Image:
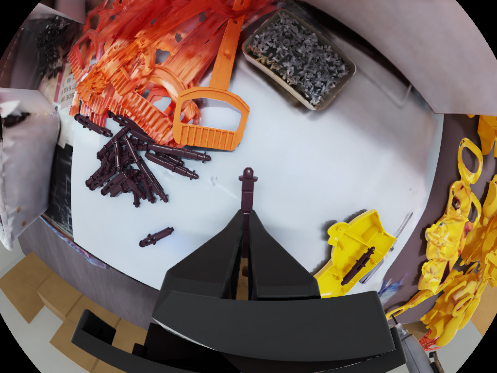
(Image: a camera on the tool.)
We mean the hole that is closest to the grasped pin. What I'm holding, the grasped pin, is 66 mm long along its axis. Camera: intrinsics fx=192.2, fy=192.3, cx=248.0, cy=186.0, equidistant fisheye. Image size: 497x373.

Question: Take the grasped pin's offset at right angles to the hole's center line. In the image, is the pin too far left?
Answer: Yes

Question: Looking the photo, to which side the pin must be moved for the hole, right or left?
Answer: Right

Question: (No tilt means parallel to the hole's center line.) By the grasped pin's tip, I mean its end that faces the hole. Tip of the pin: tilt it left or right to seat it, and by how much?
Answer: Left by 6°
